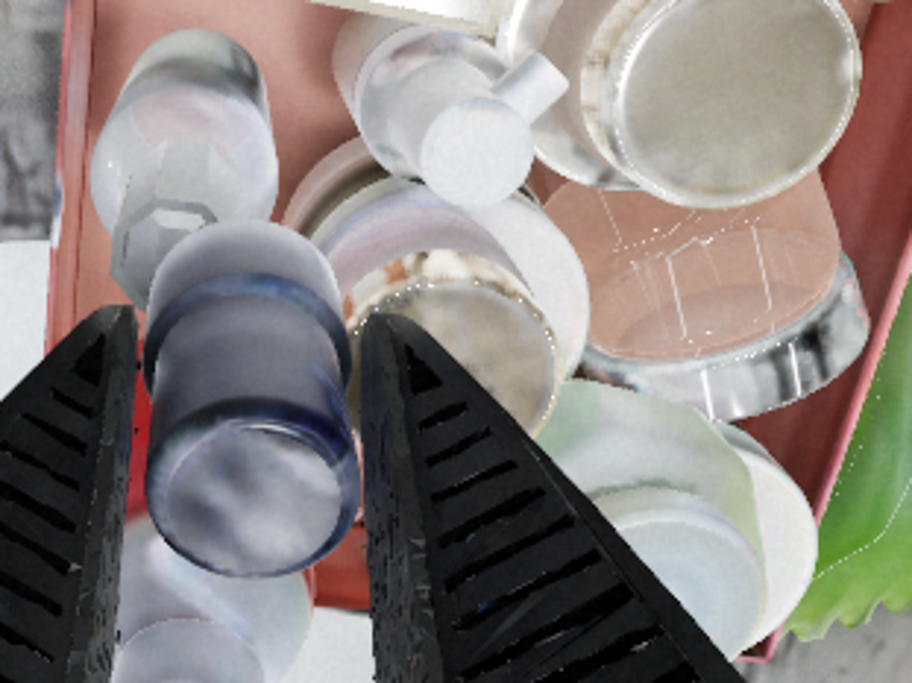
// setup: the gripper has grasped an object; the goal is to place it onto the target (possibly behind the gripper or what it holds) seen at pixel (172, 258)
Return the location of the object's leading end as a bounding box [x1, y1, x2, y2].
[149, 218, 338, 387]
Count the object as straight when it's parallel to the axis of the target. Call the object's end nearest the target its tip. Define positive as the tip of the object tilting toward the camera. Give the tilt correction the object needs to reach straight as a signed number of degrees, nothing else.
-5
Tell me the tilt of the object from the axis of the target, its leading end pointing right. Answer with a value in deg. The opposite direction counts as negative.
-1
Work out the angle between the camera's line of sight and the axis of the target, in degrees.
20 deg
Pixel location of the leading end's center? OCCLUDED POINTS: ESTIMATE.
[243, 306]
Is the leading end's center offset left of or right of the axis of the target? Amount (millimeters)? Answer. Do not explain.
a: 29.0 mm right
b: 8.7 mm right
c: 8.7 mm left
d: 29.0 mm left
b
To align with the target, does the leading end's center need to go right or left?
Left
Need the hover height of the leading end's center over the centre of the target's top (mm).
15.3 mm
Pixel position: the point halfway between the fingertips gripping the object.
[250, 323]
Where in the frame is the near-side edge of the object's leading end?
[250, 218]
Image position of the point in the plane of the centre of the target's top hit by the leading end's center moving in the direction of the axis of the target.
[242, 259]
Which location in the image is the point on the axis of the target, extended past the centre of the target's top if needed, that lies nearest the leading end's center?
[165, 305]
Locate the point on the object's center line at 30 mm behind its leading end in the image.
[251, 465]
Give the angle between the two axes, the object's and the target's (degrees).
5 deg
